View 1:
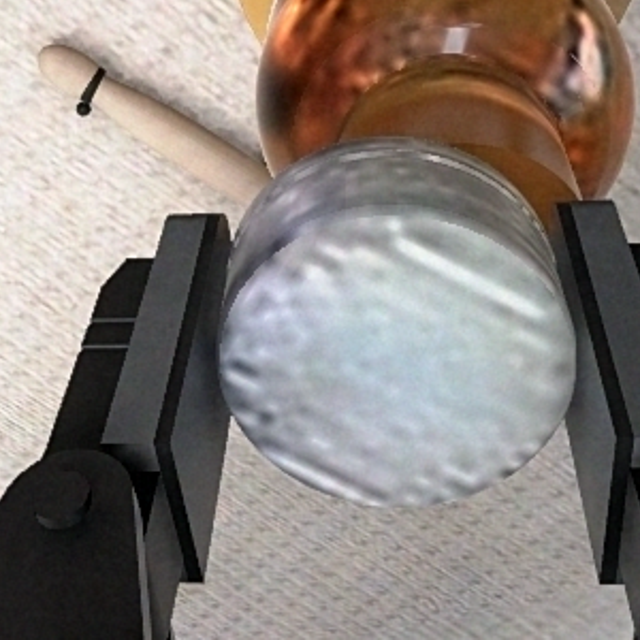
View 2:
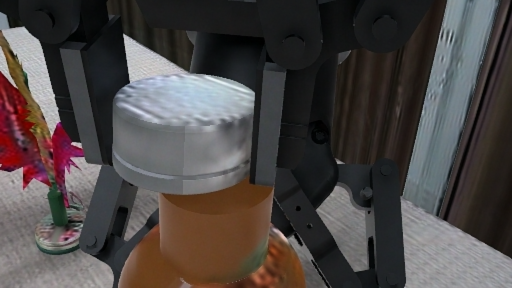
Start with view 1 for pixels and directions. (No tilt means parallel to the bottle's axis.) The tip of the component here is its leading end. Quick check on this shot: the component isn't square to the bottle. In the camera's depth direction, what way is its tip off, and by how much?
Away from the camera, 4°
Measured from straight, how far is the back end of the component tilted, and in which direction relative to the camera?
4°, toward the camera
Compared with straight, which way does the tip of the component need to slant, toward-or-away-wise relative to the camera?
Toward the camera
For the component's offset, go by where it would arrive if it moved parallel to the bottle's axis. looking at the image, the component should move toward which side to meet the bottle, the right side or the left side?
the right side
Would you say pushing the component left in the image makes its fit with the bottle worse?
Yes
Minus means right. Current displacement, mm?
9 mm
